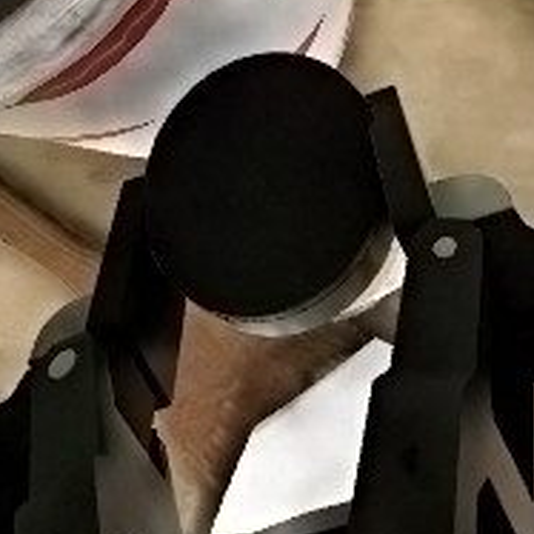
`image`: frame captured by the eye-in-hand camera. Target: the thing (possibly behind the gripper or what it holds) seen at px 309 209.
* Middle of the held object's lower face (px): [278, 192]
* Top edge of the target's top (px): [312, 110]
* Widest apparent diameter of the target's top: 208 px
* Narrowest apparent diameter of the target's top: 180 px
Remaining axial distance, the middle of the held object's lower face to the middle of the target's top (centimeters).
Unclear at this size: probably 1.70 to 3.80 cm. A closer look would settle it.
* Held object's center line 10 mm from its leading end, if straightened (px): [263, 190]
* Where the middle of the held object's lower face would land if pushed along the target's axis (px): [321, 196]
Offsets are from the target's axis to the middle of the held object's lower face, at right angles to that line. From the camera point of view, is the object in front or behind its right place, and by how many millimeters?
In front, 3.0 mm
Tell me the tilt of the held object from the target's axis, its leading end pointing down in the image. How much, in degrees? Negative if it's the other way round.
17.2
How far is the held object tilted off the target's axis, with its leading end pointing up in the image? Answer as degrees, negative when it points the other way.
-17.2
